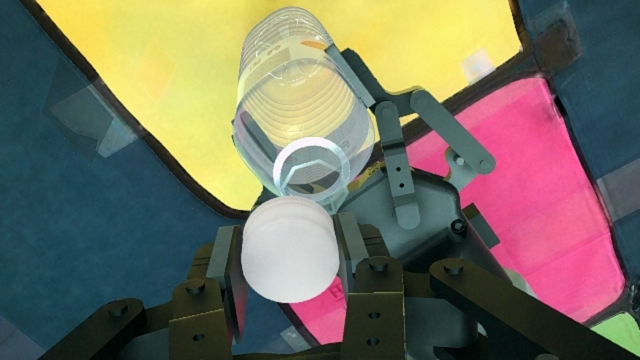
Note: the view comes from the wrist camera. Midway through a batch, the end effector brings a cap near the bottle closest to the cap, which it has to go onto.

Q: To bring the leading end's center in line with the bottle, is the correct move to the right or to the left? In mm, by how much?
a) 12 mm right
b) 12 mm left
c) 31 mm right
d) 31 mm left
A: a
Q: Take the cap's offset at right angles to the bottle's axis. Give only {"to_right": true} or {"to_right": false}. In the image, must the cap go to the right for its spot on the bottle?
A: {"to_right": true}
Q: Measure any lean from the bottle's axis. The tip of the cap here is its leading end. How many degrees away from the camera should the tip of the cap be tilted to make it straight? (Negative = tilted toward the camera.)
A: -4°
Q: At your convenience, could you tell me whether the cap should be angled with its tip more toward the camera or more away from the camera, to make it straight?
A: Toward
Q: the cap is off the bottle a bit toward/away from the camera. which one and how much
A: away, 2 mm
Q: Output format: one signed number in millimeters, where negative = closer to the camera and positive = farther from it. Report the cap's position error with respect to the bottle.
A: 2
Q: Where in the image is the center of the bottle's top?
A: (314, 190)
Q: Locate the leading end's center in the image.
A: (289, 237)
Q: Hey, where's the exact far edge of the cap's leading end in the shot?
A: (295, 276)
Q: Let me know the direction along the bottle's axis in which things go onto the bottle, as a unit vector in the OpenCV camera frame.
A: [-0.10, -0.45, 0.89]
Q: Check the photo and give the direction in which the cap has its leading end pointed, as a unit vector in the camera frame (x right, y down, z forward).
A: [-0.07, -0.39, 0.92]
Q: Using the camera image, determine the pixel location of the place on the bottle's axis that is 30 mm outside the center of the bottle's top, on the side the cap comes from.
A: (322, 232)
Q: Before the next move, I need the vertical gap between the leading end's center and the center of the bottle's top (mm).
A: 27
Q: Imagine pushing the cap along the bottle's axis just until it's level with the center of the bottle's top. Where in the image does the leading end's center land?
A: (285, 200)
